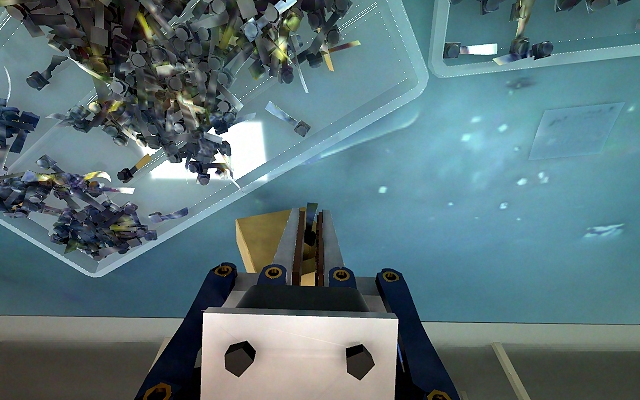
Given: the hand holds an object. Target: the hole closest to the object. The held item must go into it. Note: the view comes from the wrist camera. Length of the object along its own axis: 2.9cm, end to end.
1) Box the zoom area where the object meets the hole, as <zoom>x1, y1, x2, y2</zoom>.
<zoom>260, 200, 360, 300</zoom>
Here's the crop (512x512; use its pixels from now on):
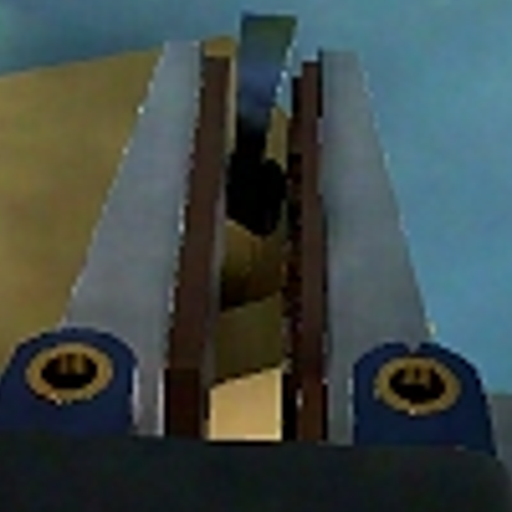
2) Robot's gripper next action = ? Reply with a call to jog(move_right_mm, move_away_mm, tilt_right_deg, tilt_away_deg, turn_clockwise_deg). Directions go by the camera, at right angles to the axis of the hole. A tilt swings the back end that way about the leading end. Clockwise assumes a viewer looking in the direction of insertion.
jog(-1.5, 0.9, -1, -3, 0)
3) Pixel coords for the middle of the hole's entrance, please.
[231, 265]
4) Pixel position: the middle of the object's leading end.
[251, 215]
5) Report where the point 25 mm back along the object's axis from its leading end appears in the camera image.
[281, 37]
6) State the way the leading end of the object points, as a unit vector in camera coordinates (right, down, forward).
[-0.15, 0.84, 0.52]
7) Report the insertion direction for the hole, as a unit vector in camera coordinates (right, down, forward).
[-0.13, 0.82, 0.56]
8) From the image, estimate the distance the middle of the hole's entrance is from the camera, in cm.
17.7 cm
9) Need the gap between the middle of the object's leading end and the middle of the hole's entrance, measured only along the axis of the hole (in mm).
9 mm
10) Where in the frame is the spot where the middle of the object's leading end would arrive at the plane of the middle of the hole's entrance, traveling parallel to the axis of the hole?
[242, 272]
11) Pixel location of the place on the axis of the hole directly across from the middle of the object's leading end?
[239, 207]
